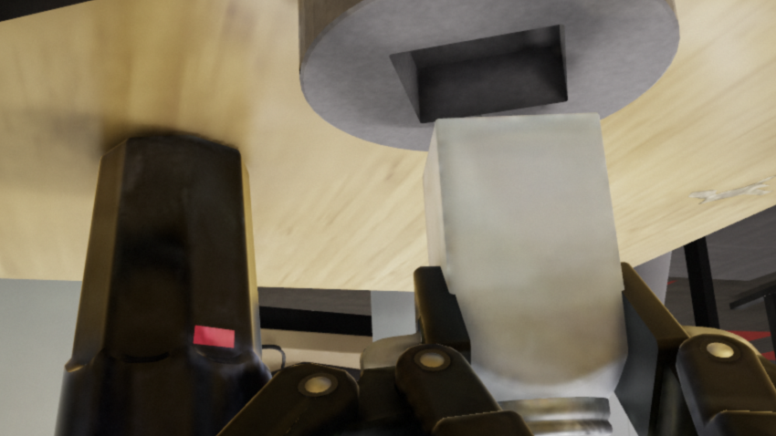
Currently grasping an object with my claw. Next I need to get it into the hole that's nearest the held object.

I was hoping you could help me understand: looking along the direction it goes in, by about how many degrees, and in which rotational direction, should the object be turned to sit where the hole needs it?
16° counterclockwise

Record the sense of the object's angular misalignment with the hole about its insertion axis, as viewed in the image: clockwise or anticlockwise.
clockwise

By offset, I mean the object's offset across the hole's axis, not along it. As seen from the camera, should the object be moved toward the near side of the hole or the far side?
near

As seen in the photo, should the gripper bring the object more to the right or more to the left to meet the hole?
It should bring it more to the left.

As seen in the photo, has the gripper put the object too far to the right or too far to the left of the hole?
It has put it too far to the right.

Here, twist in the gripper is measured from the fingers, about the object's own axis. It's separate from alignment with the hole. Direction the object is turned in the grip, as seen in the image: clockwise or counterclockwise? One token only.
clockwise

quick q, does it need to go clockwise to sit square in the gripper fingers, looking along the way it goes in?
no

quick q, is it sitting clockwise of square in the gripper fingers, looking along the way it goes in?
yes
